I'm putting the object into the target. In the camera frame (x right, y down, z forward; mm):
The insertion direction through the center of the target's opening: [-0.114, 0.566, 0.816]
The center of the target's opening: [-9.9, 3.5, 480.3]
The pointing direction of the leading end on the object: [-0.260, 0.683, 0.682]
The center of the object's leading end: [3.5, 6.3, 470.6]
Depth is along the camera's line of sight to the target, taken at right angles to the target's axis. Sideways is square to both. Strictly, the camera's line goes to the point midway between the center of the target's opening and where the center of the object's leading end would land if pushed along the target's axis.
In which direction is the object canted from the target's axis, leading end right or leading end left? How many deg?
7.0° left

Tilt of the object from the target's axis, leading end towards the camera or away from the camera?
Towards

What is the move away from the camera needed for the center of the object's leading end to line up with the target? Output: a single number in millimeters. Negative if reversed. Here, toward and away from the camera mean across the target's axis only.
+5.8

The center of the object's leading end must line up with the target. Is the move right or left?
Left
